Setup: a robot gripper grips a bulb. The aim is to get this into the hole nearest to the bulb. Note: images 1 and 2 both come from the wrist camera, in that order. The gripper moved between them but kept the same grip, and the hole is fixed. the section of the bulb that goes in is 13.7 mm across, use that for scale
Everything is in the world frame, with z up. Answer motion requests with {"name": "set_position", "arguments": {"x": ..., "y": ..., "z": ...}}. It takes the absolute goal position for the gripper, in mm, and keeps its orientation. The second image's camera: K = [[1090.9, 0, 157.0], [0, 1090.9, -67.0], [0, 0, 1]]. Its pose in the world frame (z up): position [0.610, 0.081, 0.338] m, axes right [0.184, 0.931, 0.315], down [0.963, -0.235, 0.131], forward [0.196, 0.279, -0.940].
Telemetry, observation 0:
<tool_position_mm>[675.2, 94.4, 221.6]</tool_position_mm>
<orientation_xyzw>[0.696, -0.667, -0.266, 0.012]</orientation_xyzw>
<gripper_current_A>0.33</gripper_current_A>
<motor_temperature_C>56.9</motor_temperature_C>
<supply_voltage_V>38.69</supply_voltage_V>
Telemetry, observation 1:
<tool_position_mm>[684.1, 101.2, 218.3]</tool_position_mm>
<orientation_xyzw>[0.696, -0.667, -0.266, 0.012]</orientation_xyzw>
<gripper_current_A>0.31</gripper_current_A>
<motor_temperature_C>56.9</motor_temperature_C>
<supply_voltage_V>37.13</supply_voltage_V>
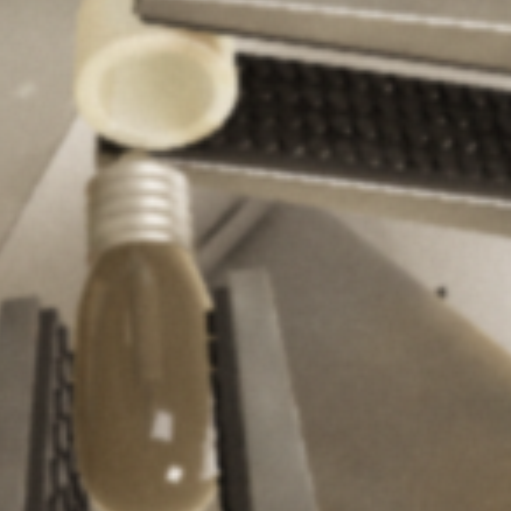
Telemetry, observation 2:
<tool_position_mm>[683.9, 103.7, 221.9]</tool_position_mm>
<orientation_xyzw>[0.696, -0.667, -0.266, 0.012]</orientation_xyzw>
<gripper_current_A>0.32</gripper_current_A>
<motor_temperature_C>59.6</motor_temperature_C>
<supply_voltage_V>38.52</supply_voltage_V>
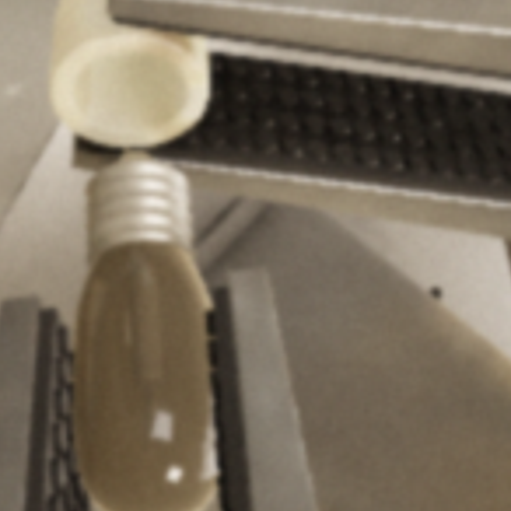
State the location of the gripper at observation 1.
[684.1, 101.2, 218.3]
